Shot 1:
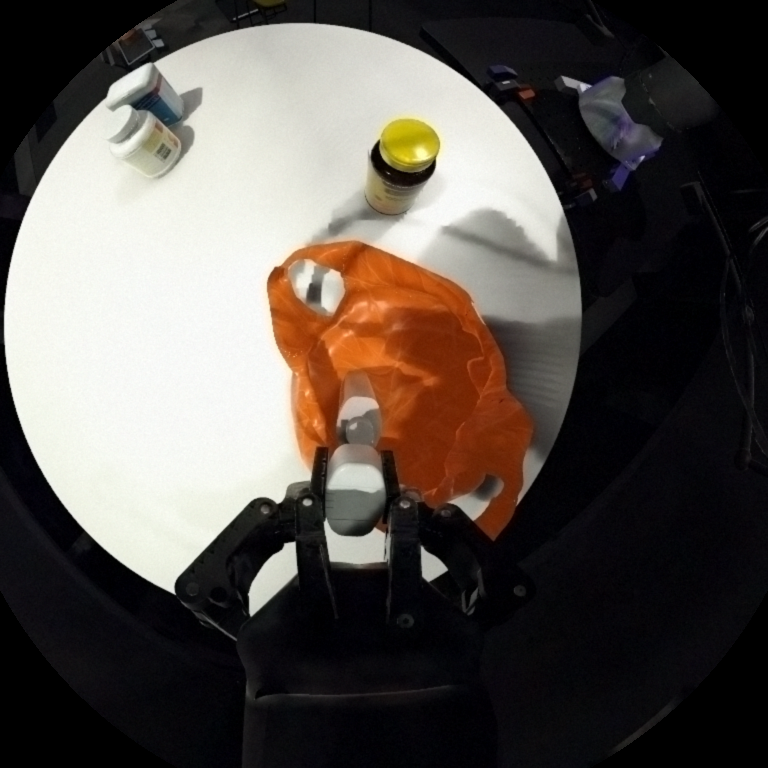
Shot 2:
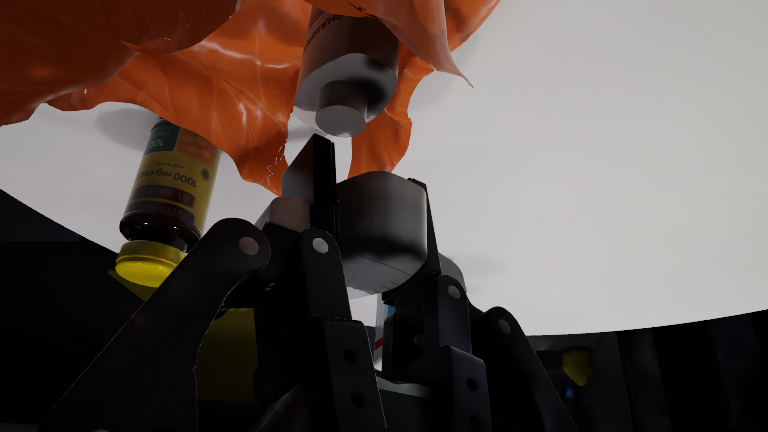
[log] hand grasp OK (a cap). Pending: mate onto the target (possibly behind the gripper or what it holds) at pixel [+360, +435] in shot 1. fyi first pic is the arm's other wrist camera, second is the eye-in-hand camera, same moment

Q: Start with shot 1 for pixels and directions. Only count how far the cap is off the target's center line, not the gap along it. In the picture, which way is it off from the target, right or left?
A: left
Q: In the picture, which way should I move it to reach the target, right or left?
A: right
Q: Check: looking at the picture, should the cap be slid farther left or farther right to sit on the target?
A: Farther right
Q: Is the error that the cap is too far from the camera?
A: Yes
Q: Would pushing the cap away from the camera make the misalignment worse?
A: Yes
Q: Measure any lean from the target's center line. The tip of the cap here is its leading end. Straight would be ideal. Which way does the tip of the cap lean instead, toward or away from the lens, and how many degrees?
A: Toward the lens, 2°
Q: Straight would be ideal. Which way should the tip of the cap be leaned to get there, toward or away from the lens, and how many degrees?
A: Away from the lens, 2°
